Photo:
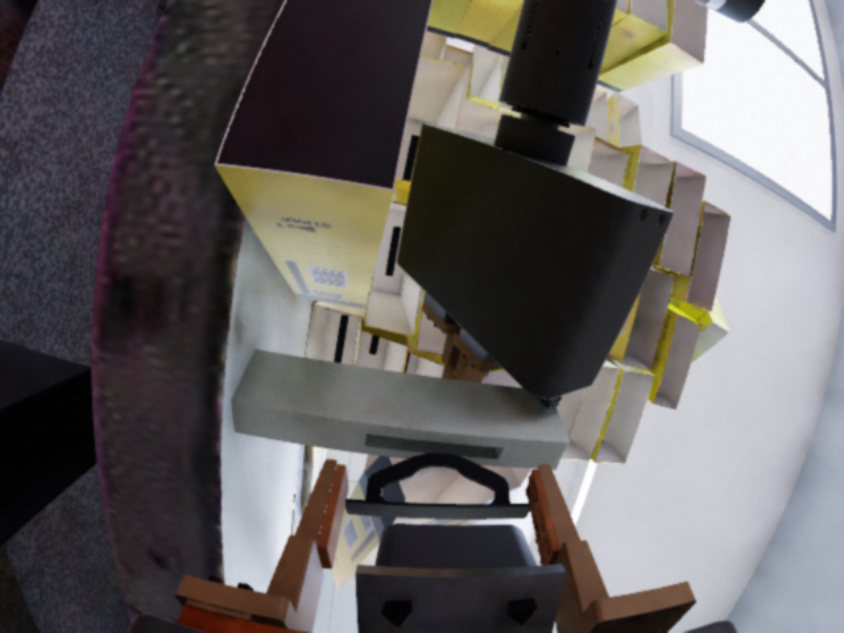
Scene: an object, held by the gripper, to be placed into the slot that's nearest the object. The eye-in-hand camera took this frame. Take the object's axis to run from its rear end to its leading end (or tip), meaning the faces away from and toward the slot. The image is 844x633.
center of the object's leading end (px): (438, 454)
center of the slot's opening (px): (435, 448)
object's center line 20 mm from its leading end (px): (438, 501)
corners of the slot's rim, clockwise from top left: (366, 433), (503, 447), (498, 459), (364, 446)
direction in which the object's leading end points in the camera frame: [0.03, -0.60, 0.80]
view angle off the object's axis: 56°
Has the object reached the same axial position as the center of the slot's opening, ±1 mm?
no
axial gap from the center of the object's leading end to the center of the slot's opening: 9 mm
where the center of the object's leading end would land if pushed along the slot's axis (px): (436, 437)
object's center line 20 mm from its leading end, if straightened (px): (443, 497)
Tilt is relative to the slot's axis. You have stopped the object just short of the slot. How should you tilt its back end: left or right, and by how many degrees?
Right, 5°
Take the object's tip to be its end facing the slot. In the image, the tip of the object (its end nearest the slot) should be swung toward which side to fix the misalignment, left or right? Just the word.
left
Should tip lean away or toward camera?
away
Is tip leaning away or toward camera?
toward
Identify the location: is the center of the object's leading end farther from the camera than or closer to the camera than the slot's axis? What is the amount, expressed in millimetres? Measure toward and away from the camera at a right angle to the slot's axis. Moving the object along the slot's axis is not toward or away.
closer, 6 mm
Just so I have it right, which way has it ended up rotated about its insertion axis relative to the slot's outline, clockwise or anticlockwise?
Anticlockwise
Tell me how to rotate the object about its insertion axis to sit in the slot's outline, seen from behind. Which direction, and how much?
Clockwise, 11 degrees
